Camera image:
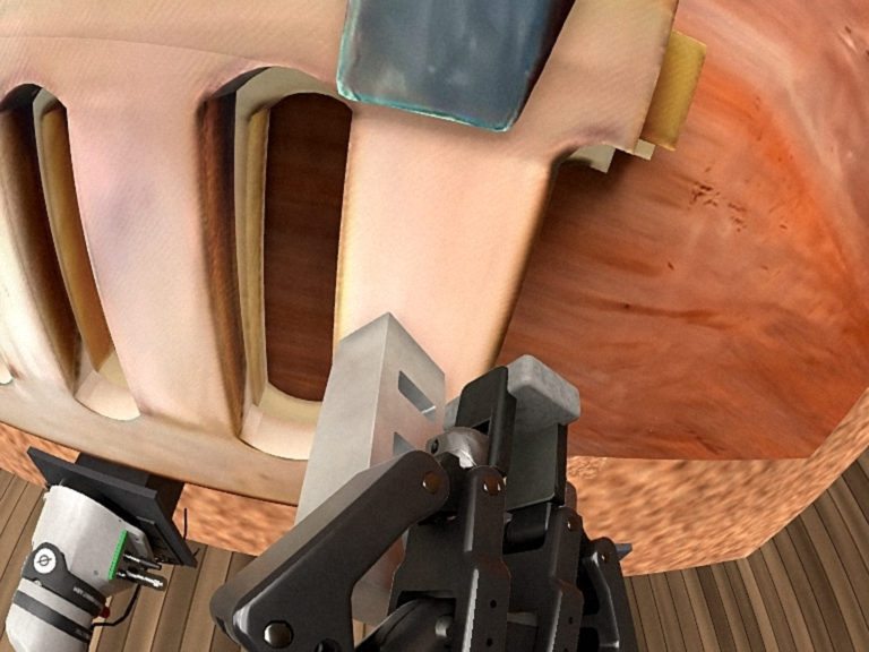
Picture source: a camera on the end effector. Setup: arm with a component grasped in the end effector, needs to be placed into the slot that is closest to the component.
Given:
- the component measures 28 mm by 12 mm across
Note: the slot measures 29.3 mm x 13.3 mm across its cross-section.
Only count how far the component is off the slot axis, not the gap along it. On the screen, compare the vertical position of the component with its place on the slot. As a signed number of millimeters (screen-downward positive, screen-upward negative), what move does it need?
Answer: +2.6 mm
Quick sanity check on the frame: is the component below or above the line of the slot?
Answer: Above
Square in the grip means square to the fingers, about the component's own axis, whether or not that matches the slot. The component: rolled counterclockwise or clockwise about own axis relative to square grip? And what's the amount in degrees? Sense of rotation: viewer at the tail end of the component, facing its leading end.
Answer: counterclockwise, 1°
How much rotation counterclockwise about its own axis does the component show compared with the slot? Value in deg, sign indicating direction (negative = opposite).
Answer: 1
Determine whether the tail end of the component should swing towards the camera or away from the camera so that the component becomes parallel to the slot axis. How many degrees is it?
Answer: away, 20°
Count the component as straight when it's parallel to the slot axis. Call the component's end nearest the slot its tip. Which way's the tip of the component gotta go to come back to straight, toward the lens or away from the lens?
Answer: Toward
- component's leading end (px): (469, 432)
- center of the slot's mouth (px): (416, 462)
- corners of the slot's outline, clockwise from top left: (394, 429), (436, 466), (436, 492), (392, 457)
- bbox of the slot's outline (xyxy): [392, 429, 436, 492]
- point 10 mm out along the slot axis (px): (437, 453)
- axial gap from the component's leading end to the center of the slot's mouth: 25.8 mm
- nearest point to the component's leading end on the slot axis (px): (472, 439)
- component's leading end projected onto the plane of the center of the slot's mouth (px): (413, 456)
